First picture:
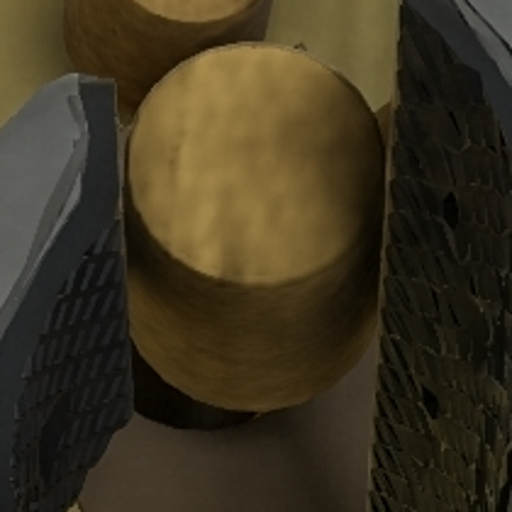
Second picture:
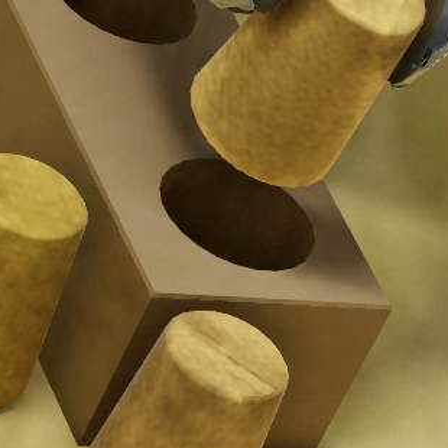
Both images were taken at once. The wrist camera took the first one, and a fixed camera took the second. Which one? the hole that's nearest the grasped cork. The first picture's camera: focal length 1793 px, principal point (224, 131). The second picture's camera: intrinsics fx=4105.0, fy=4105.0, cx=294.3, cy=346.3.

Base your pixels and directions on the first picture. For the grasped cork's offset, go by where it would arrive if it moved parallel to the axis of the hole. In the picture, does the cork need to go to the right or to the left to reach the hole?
It needs to go to the left.
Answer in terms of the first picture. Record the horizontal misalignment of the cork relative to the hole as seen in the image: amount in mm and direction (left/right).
2.7 mm right
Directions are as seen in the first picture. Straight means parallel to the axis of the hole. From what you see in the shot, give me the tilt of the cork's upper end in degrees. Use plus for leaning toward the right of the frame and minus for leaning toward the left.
-7°
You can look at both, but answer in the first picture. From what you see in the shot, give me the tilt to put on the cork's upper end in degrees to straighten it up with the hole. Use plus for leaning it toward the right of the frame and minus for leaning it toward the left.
7°
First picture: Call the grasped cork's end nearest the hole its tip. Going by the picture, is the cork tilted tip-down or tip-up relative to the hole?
tip-down
